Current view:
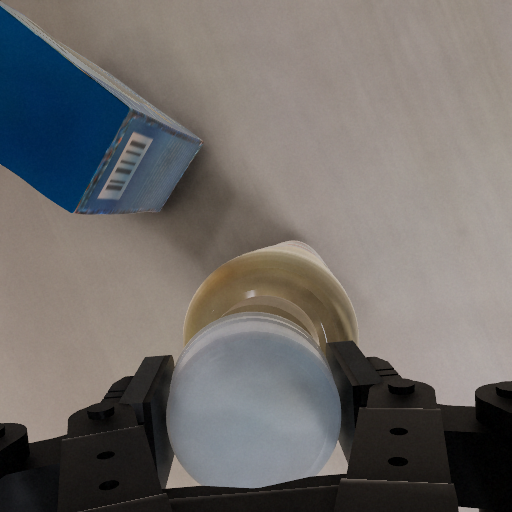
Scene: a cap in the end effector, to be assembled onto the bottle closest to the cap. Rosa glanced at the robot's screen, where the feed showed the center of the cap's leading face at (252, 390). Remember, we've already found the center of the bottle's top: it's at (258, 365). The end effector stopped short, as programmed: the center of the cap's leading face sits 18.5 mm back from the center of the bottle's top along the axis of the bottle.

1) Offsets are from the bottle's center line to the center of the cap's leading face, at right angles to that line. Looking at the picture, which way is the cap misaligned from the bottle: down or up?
Down
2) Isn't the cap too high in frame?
No
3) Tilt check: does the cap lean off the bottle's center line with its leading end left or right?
left
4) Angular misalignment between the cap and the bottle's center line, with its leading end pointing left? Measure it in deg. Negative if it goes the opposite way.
7
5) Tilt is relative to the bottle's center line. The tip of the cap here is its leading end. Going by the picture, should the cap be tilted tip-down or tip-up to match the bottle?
tip-down
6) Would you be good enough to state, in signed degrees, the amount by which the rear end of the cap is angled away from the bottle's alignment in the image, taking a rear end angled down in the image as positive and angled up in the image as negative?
+5°
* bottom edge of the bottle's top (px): (258, 427)
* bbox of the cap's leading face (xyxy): [171, 311, 332, 466]
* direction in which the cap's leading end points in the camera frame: [-0.03, -0.12, 0.99]
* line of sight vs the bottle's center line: 14°
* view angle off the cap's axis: 19°
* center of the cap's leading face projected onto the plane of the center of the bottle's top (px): (258, 373)
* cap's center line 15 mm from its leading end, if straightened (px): (245, 407)
